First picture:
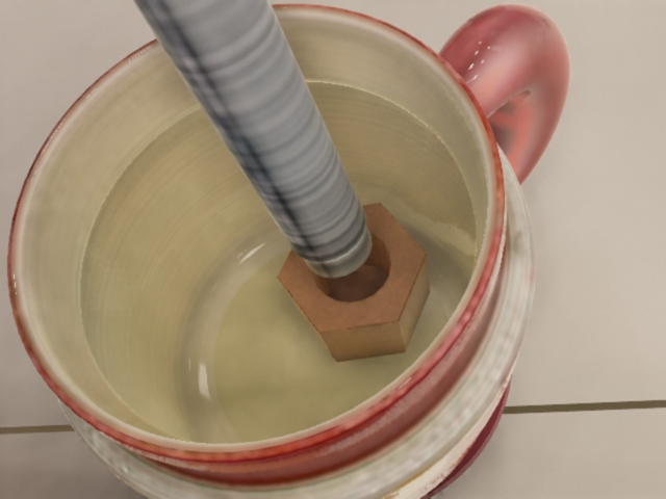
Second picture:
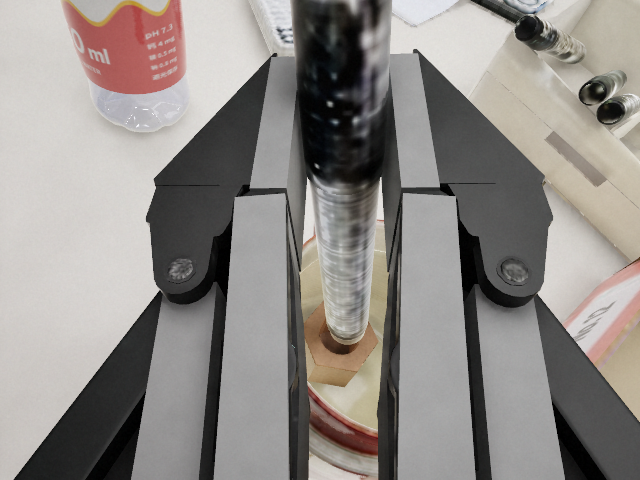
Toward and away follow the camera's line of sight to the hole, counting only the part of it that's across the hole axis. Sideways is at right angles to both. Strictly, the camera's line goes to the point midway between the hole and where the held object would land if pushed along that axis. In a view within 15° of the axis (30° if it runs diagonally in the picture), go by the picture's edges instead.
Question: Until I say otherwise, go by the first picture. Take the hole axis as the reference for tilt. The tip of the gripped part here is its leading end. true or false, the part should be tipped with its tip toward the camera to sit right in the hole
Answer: false
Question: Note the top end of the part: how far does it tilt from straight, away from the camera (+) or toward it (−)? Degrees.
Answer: 12.2°
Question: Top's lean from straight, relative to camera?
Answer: 12.2° away from the camera.
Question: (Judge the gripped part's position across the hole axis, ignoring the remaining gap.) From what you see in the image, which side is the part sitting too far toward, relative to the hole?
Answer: The left
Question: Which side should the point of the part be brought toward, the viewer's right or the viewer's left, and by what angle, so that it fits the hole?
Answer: The viewer's left, 5.5°
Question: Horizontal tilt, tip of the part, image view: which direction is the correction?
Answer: Left
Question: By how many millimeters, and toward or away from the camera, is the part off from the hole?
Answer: 1.6 mm toward the camera.
